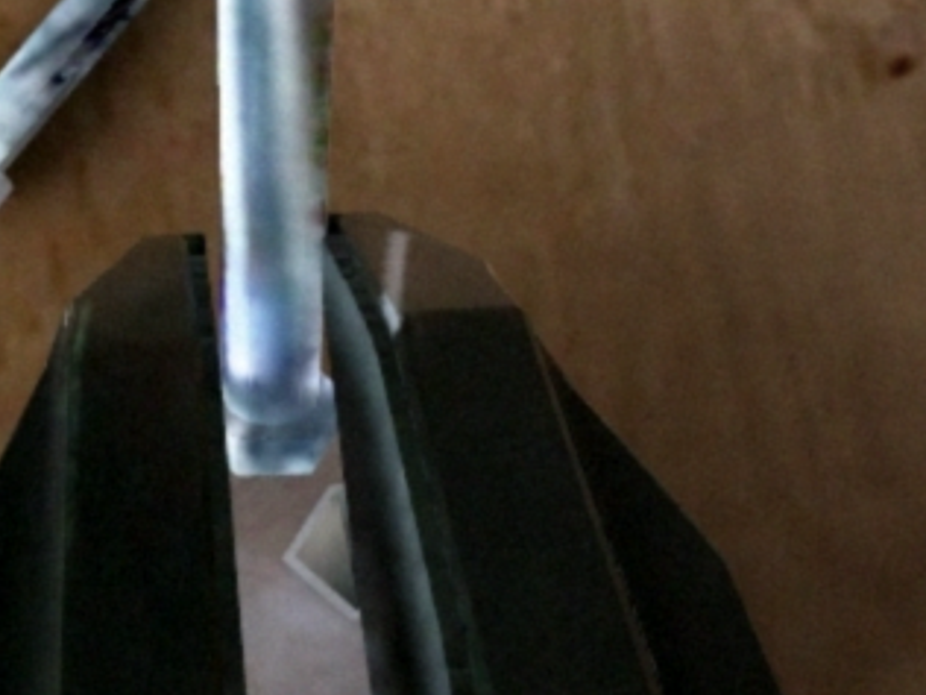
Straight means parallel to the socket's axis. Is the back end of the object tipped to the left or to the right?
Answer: right
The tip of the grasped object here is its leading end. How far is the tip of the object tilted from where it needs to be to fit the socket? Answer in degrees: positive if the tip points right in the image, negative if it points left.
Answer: -11°
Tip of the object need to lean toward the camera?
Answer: Yes
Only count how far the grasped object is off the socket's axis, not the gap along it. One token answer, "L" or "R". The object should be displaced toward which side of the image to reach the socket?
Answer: R
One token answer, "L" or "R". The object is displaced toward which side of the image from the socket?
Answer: L
